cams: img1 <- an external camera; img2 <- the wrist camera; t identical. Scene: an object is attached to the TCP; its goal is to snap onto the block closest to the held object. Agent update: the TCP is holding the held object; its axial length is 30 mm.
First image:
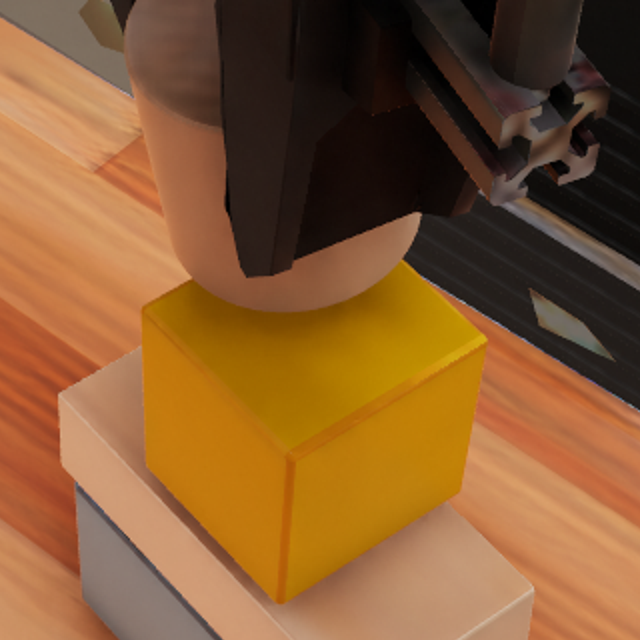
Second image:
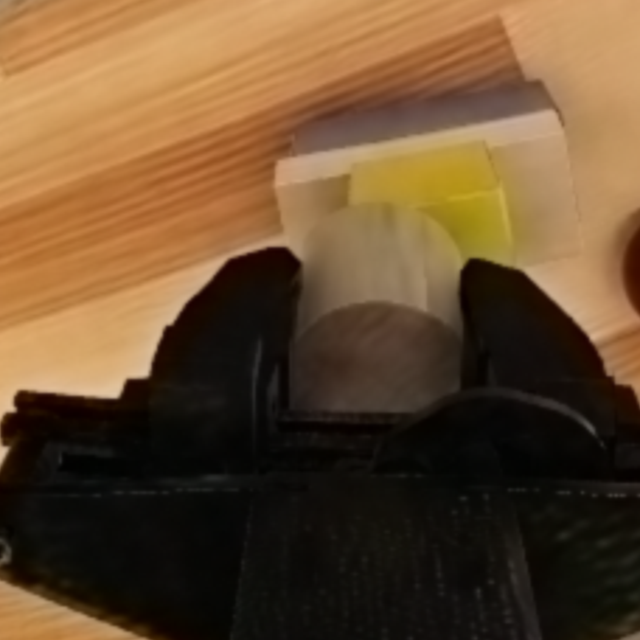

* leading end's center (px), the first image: [295, 213]
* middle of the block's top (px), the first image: [314, 320]
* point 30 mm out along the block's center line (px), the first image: [326, 126]
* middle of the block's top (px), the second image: [440, 274]
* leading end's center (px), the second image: [378, 271]
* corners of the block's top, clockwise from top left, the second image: [346, 215], [504, 185], [529, 329], [378, 358]
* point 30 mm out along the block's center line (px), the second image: [451, 352]
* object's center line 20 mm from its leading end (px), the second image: [378, 339]
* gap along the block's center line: 5 mm
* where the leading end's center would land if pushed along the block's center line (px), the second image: [377, 259]
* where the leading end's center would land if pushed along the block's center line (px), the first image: [293, 246]
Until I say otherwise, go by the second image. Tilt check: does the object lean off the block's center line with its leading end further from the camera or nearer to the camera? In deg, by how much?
9.5 deg nearer
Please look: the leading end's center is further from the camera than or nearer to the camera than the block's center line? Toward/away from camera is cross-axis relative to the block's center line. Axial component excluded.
nearer
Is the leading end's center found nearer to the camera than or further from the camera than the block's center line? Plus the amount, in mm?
4 mm nearer
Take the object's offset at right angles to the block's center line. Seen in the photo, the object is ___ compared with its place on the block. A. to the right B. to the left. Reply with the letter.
B
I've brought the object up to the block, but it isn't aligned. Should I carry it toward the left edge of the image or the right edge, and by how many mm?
The right edge, 11 mm
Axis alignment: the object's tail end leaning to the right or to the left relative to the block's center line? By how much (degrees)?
1.1 deg left
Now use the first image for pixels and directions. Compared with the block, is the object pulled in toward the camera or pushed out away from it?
Pushed out
